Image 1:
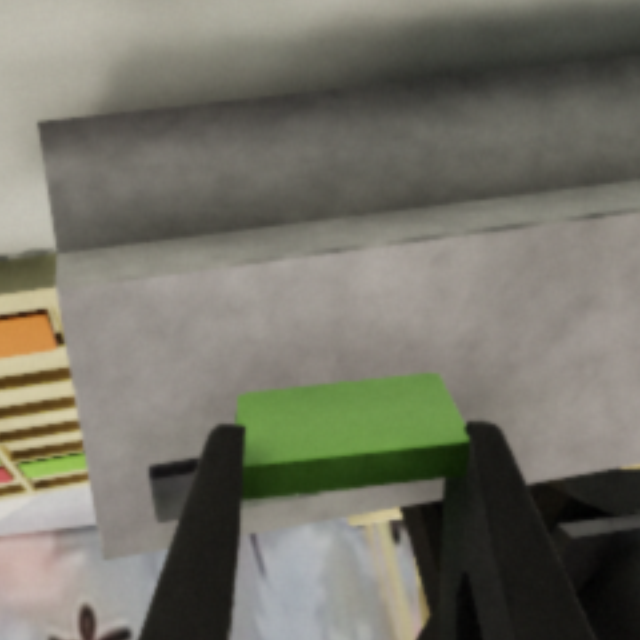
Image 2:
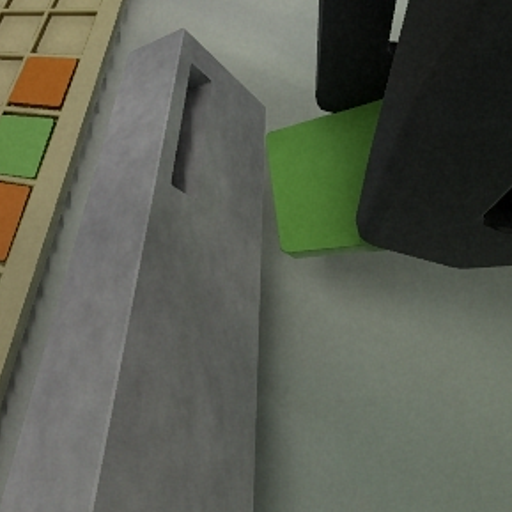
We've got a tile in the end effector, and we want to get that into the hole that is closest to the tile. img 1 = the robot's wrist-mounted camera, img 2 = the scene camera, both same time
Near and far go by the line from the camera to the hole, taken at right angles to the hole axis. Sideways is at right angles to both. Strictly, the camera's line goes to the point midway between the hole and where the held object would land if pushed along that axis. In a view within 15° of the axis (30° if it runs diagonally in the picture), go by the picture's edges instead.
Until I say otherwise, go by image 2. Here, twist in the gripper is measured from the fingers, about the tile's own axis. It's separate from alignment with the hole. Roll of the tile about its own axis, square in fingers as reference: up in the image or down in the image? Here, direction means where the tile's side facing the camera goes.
down
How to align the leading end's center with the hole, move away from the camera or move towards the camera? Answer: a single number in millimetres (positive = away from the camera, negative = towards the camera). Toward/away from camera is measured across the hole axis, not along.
-7.4
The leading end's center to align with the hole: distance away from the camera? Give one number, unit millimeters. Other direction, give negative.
-7.4
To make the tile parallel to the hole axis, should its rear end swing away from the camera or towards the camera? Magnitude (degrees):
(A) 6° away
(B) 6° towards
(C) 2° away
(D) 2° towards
B
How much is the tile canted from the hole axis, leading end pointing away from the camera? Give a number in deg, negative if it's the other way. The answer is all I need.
-6
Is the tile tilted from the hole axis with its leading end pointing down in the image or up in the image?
down
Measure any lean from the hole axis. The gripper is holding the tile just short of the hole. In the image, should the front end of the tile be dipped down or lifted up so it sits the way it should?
up
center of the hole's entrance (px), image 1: [261, 476]
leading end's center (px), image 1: [339, 396]
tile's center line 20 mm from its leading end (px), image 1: [351, 454]
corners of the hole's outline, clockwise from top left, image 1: [147, 465], [365, 429], [370, 486], [156, 523]
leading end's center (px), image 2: [275, 190]
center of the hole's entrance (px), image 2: [194, 126]
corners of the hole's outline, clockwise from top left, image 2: [191, 62], [212, 81], [197, 201], [170, 184]
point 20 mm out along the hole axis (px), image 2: [285, 106]
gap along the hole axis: 11.2 mm
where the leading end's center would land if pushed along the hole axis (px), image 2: [226, 194]
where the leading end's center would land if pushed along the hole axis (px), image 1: [321, 369]
